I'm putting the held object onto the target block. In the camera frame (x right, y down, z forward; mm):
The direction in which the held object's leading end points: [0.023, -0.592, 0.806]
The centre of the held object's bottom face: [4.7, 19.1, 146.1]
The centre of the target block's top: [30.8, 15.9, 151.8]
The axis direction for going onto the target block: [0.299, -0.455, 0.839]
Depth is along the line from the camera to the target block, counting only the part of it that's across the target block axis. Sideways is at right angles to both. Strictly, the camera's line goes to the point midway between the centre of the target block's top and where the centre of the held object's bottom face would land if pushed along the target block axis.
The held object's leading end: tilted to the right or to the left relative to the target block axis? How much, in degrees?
left, 17°
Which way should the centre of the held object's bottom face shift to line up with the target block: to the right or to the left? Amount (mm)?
right, 22.4 mm
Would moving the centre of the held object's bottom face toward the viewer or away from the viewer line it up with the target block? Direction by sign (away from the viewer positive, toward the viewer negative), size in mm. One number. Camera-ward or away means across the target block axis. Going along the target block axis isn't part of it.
-5.1
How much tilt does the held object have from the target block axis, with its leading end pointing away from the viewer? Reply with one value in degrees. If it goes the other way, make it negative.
-4
